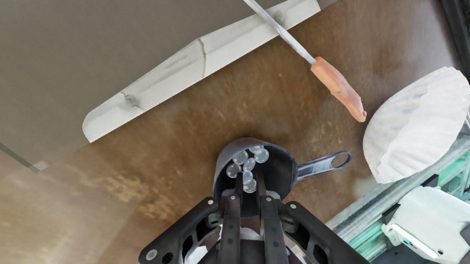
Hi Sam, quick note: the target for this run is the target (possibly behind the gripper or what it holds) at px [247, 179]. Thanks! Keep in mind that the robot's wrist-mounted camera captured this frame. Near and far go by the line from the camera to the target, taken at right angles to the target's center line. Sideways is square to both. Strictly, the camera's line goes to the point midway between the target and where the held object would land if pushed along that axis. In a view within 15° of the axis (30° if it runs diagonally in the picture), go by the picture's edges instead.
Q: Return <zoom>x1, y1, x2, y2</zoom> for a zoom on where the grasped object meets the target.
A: <zoom>200, 140, 300, 240</zoom>
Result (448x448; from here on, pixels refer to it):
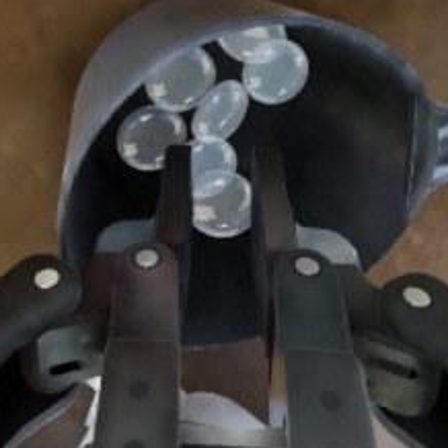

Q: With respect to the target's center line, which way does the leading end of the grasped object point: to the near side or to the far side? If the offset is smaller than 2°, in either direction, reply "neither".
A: far side

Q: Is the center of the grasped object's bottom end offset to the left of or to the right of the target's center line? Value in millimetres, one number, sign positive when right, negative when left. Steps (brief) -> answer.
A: Leading end at (220, 195), target at (211, 179)
Gap along the axis ≈ 6.8 mm
Pushed straight on, it lands at (211, 178)
Its miss has a component of 0.2 px right
Scale that way ≈ 3.65 px/mm
Offset = 0.2 / 3.65 = 0.1 mm
Answer: 0.1

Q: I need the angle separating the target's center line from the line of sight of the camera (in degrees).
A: 44°

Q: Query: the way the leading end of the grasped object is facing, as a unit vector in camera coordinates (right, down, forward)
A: [0.08, -0.33, 0.94]

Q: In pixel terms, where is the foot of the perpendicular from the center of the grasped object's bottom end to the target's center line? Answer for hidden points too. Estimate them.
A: (220, 195)

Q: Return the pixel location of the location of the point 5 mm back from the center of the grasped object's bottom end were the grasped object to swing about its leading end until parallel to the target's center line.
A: (228, 207)
